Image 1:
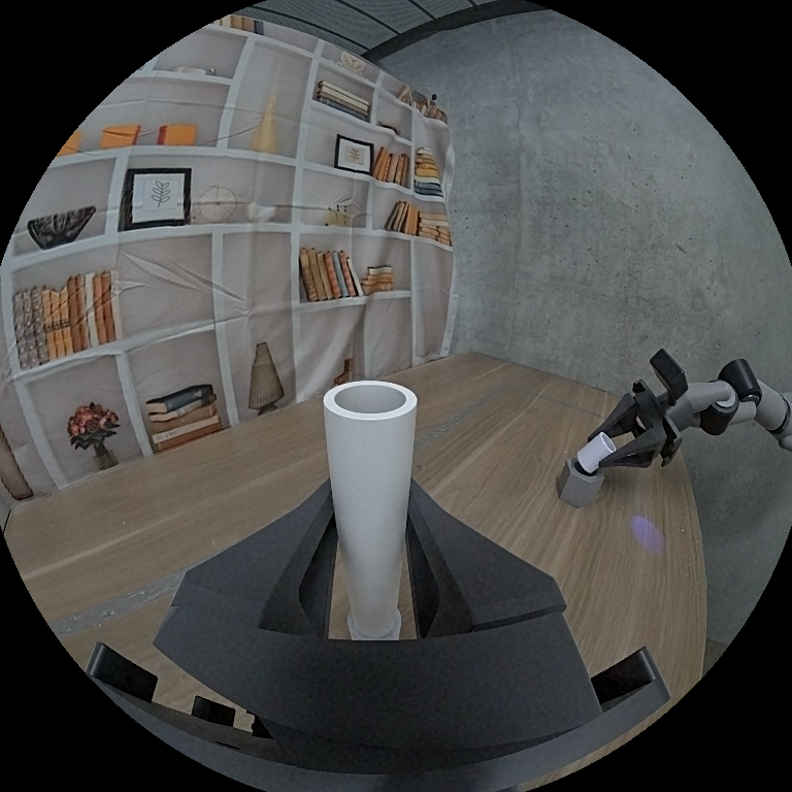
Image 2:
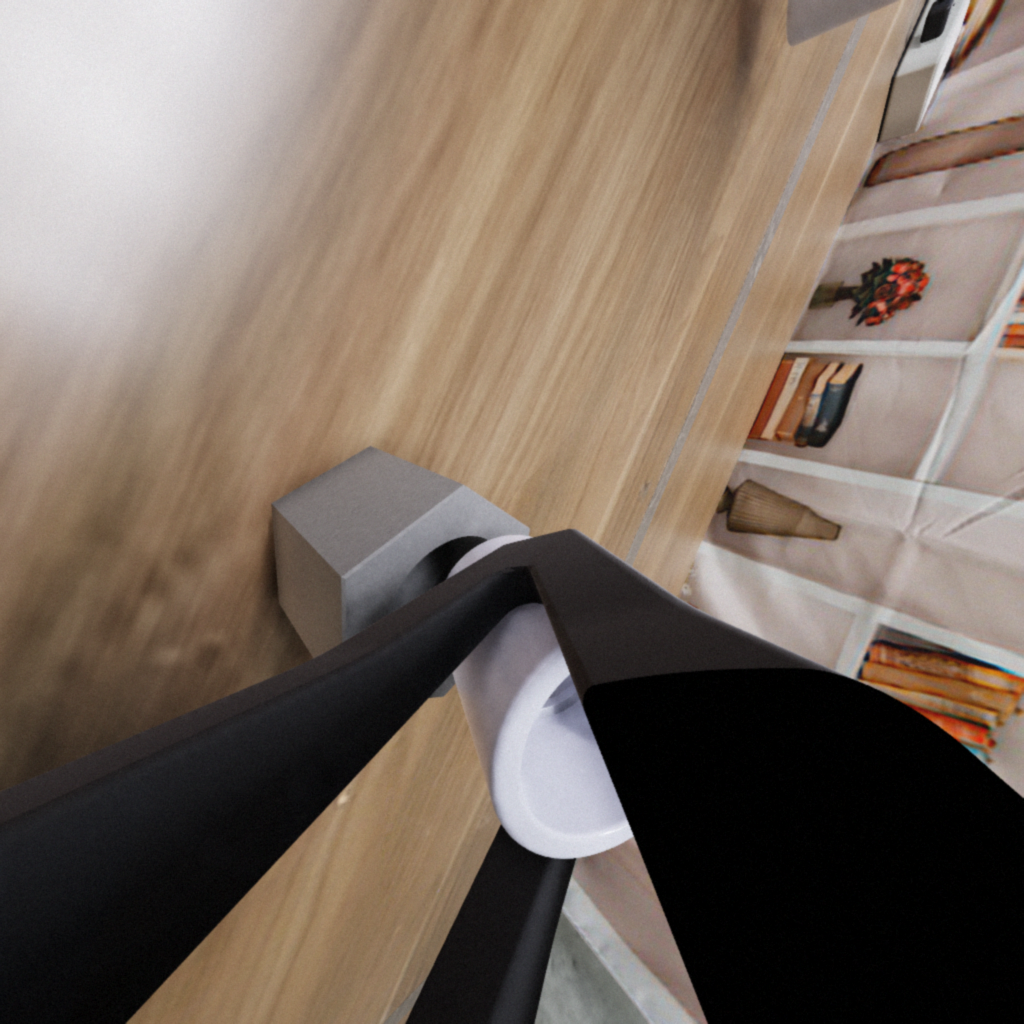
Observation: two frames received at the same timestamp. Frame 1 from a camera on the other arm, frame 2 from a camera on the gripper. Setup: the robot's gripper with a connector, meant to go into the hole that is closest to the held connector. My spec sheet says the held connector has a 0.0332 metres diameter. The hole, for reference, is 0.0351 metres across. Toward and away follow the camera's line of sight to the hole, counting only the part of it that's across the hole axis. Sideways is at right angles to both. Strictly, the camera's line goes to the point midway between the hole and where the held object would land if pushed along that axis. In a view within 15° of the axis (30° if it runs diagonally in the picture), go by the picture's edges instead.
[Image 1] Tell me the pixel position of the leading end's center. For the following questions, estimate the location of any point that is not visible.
(584, 462)

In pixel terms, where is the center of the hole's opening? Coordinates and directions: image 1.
(585, 468)

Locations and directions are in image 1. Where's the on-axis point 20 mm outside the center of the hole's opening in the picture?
(591, 455)

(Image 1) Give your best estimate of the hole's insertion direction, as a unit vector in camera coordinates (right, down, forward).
[-0.04, 0.92, 0.40]

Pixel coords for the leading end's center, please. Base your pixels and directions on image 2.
(507, 601)

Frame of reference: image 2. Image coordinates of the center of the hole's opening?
(453, 603)

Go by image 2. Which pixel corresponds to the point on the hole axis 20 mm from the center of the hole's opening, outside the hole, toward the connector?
(512, 649)

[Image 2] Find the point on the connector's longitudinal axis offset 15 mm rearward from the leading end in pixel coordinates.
(533, 633)

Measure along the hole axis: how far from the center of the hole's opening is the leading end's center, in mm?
10.9 mm

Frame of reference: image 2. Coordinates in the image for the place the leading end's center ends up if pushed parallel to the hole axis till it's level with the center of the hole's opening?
(477, 581)

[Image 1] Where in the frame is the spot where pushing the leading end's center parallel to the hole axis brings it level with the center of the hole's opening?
(581, 469)

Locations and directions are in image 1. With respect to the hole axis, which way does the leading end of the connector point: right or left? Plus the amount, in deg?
29° left

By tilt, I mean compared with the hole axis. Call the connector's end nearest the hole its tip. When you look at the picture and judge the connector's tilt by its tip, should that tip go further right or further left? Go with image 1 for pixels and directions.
The tip should go further right.

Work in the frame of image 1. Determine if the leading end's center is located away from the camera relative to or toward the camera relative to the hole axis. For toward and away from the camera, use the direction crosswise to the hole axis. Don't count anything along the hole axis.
toward

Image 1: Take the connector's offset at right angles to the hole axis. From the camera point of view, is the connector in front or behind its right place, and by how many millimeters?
In front, 6.6 mm

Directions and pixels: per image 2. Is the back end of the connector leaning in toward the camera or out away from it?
toward

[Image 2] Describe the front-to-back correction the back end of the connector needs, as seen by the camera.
Leaning away from the camera

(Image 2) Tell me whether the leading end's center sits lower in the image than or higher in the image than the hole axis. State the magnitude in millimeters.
7.7 mm higher

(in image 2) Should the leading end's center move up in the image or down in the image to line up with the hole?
down

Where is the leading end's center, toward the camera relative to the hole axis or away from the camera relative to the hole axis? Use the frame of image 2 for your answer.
away
